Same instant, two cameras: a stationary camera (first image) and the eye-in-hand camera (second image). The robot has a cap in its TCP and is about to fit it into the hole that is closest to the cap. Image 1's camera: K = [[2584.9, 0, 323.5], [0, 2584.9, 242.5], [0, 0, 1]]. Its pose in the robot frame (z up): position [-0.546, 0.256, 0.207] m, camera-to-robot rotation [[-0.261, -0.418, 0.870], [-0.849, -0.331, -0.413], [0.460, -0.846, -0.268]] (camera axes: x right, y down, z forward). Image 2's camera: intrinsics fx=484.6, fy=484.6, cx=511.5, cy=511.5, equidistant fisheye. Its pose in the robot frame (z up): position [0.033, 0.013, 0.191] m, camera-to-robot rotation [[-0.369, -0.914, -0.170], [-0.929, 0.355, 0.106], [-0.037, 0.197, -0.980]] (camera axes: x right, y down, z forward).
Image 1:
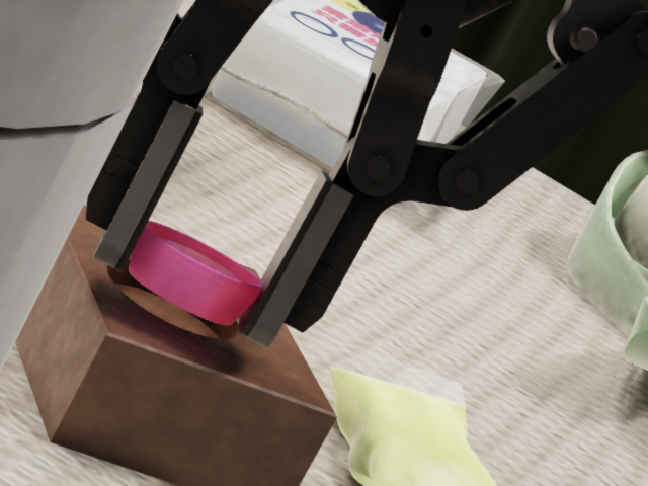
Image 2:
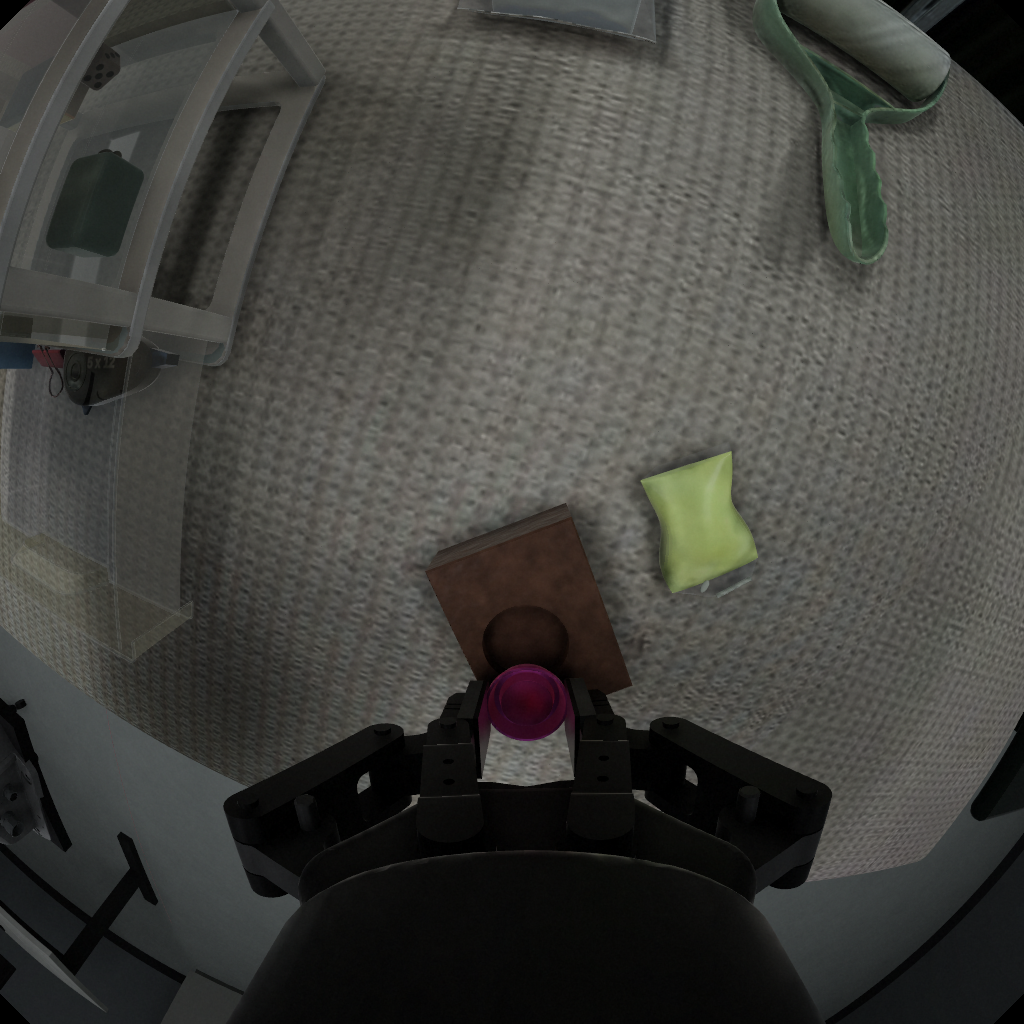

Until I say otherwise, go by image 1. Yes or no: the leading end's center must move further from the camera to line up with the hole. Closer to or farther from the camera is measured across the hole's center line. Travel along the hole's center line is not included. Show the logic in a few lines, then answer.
Image 1: leading end at (179,297), hole at (173,298)
Image 2: leading end at (526,694), hole at (525,644)
Let g be the gap along the axis, d the offset away from image 1's camera, and s the offset to the right in image 1
s ≈ 1.1 mm
In image 1 it looks 0.9 mm out along the axis: 0.95 g + 0.31 d = 0.9
In image 2 it looks 18.9 mm out along the axis: 0.46 g - 0.89 d + 0.01 s = 18.9
Solving: g = 6.7 mm, d = -17.7 mm
Answer: Yes

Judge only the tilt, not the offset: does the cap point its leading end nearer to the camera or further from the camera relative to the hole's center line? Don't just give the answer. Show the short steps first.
If it were straight, the cap would be seen about 72° from end-on
It's seen about 81° from end-on
Its back end leans 81 - 72 = 9° further from the camera, so its leading end points nearer to the camera
Answer: Nearer
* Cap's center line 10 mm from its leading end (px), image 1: (201,256)
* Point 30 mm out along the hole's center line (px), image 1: (234,182)
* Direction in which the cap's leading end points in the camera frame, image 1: [-0.48, 0.87, 0.11]
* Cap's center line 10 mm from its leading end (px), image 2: (526,705)
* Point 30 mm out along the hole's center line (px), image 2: (524,687)
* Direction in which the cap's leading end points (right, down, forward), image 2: [0.03, -0.04, 1.00]
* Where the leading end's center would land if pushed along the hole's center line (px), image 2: (527,684)
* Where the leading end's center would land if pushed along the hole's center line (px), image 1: (165,323)
